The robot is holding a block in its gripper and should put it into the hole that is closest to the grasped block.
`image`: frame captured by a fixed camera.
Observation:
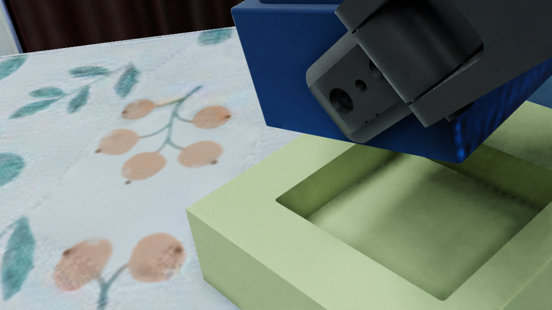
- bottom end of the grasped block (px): (418, 86)
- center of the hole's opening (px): (419, 190)
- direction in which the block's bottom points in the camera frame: [0.29, 0.86, 0.42]
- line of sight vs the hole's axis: 51°
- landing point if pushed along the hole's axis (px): (419, 191)
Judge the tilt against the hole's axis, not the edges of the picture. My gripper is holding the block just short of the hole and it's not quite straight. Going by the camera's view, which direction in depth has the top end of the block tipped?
Away from the camera
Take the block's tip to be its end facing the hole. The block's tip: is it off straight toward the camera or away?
Toward, by 5°.
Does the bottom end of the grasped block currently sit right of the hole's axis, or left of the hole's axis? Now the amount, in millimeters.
right, 0.2 mm
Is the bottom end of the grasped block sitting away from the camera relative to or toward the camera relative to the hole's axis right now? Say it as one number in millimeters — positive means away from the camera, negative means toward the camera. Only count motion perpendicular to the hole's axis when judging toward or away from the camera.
-0.6
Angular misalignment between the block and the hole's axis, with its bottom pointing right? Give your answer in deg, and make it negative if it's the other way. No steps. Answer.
9
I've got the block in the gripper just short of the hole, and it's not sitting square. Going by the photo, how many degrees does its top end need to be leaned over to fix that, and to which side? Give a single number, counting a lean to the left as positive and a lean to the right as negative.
-9°
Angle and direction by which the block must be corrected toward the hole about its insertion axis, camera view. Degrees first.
5° clockwise
